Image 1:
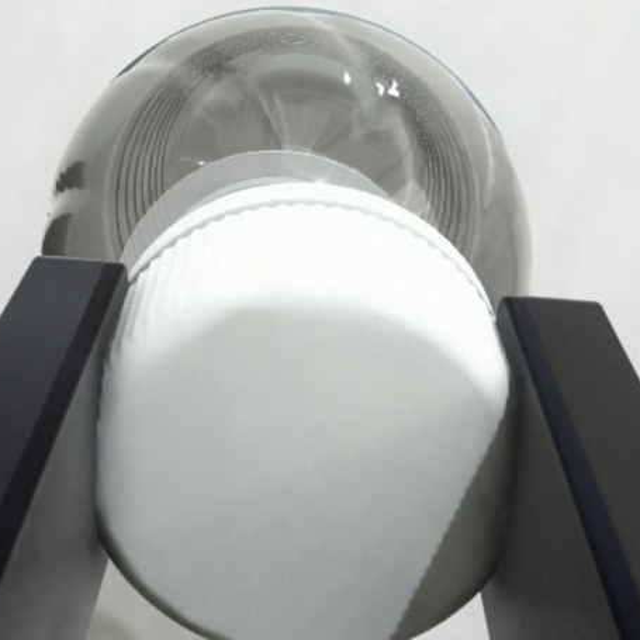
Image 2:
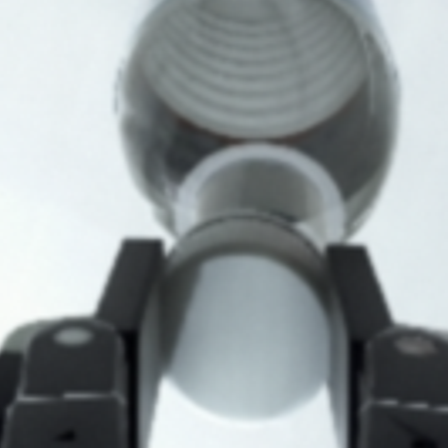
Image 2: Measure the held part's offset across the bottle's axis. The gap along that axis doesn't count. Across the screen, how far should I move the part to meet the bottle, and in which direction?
2.5 mm to the right

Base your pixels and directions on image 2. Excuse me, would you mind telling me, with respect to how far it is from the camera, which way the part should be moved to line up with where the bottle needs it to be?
Nearer the camera

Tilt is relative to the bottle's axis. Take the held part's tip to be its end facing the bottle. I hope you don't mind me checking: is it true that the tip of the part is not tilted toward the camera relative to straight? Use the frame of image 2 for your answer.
Yes
